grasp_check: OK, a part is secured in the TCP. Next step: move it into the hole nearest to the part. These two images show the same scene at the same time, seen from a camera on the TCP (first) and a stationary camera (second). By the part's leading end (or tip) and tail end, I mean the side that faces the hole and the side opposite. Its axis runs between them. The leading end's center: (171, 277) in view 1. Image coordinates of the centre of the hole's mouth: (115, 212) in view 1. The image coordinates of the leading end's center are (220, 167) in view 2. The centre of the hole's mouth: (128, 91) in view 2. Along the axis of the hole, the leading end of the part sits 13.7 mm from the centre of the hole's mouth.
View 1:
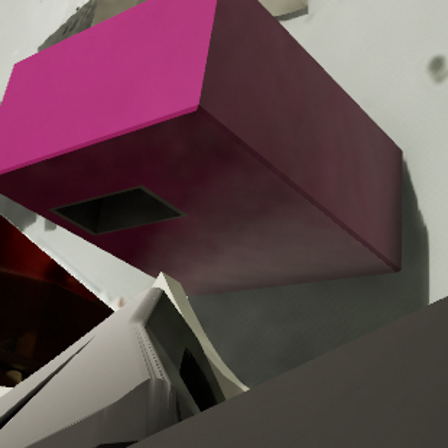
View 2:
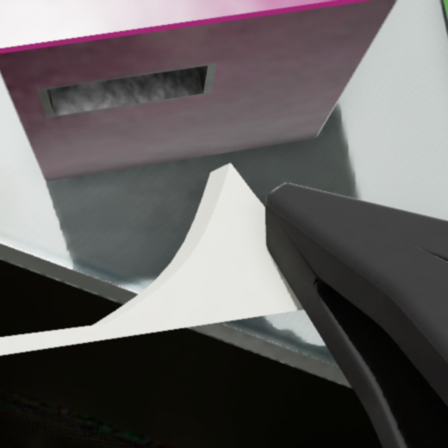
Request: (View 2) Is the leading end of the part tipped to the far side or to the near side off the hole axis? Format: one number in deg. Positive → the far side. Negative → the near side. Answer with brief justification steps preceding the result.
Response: If it were straight, the part would be seen about 76° from end-on
It's seen about 82° from end-on
Its tail end leans 82 - 76 = 6° to the far side, so its leading end points to the near side
Final answer: -6
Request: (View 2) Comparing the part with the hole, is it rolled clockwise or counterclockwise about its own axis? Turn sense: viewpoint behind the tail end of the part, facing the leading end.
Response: Clockwise
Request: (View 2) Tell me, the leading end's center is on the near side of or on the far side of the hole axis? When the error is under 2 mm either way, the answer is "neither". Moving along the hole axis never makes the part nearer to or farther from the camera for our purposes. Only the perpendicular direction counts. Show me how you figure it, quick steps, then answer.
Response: View 2: leading end at (220, 167), hole at (128, 91)
View 1: leading end at (171, 277), hole at (115, 212)
Let g be the gap along the axis, d the offset away from view 2's camera, and s the offset to the right in view 2
s ≈ 12.9 mm
In view 2 it looks 15.2 mm out along the axis: 0.94 g + 0.34 d - 0.01 s = 15.2
In view 1 it looks 13.3 mm across the axis (right is positive): 0.81 d + 0.58 s = 13.3
Solving: g = 13.7 mm, d = 7.2 mm
Final answer: Far side
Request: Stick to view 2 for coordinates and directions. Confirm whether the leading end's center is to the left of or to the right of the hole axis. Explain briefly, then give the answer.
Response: Leading end at (220, 167), hole at (128, 91)
Gap along the axis ≈ 13.7 mm
Pushed straight in, it lands at (206, 92)
Its miss has a component of 75.8 px right
Scale that way ≈ 5.89 px/mm
Offset = 75.8 / 5.89 = 12.9 mm
Final answer: Right
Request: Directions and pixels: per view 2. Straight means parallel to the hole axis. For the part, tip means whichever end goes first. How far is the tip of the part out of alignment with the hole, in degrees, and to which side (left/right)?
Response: 3 degrees, right
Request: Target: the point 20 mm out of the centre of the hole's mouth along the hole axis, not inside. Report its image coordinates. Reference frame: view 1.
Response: (96, 302)
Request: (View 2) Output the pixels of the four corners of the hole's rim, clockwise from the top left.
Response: (46, 89), (207, 65), (203, 93), (54, 116)
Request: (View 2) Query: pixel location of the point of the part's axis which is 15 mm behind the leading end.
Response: (233, 254)
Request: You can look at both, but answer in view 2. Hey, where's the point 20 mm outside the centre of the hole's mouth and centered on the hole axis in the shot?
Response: (149, 207)
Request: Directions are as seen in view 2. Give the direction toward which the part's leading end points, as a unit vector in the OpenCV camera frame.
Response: [-0.14, -0.99, 0.05]
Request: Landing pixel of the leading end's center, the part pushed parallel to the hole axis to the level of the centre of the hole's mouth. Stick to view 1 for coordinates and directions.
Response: (182, 214)
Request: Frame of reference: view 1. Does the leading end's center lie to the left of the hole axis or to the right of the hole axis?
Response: Right
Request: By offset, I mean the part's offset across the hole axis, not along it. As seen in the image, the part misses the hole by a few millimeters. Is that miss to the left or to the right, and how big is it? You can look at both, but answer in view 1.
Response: To the right, 13.6 mm
